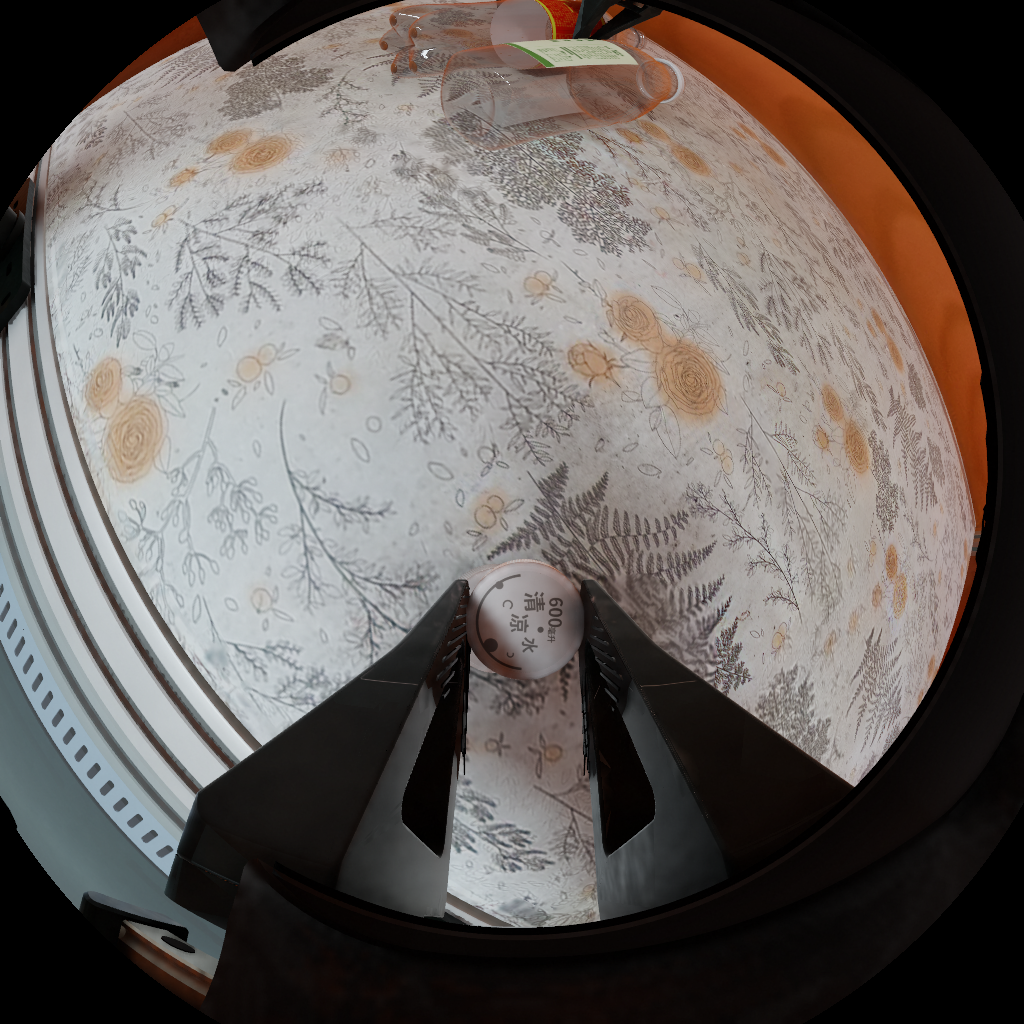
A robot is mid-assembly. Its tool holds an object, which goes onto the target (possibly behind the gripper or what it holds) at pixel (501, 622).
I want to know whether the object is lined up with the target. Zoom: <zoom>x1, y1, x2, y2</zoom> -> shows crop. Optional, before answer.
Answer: <zoom>400, 470, 700, 770</zoom>
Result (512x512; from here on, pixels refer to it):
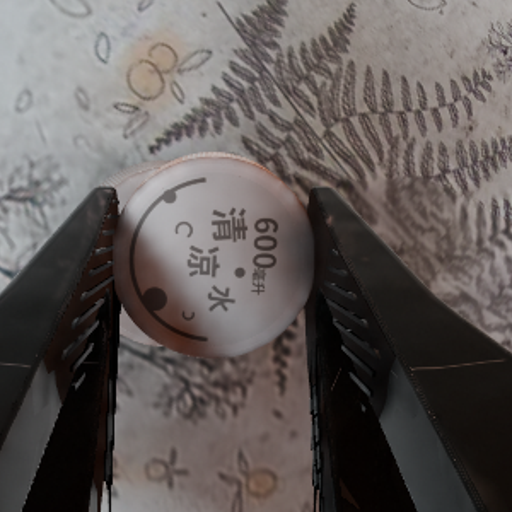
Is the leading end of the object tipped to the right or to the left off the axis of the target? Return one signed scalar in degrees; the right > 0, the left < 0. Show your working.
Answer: Leading end at (212, 245)
10 mm back along its center line: (213, 255)
If it were straight, that would be at (230, 256)
The difference has a component of 16.8 px to the left
At about 6.84 px/mm, that's 16.8 / 6.84 = 2.5 mm
Its rear end leans asin(2.5 / 10) = 14° that way, so its leading end points to the right
So: 14
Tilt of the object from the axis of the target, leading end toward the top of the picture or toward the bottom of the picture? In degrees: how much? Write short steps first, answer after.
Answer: Leading end at (212, 245)
10 mm back along its center line: (213, 255)
If it were straight, that would be at (230, 256)
The difference has a component of 2.3 px toward the top of the picture
At about 6.91 px/mm, that's 2.3 / 6.91 = 0.3 mm
Its rear end leans asin(0.3 / 10) = 2° that way, so its leading end points toward the bottom of the picture
So: Down, 2°
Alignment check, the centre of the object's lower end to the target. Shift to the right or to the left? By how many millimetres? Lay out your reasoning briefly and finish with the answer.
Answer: Leading end at (212, 245), target at (173, 259)
Gap along the axis ≈ 33.9 mm
Pushed straight on, it lands at (167, 217)
Its miss has a component of 5.1 px to the left
Scale that way ≈ 4.84 px/mm
Offset = 5.1 / 4.84 = 1.1 mm
So: Right, 1.1 mm
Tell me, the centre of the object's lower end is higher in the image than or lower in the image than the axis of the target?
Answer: Higher
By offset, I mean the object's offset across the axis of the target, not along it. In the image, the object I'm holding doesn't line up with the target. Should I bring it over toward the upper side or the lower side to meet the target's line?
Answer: lower
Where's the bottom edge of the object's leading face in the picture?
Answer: (211, 335)
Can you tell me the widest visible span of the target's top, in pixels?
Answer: 185 px
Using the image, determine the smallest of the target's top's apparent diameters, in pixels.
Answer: 178 px
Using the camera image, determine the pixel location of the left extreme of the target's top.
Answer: (78, 262)
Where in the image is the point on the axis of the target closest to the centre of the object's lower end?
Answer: (218, 299)
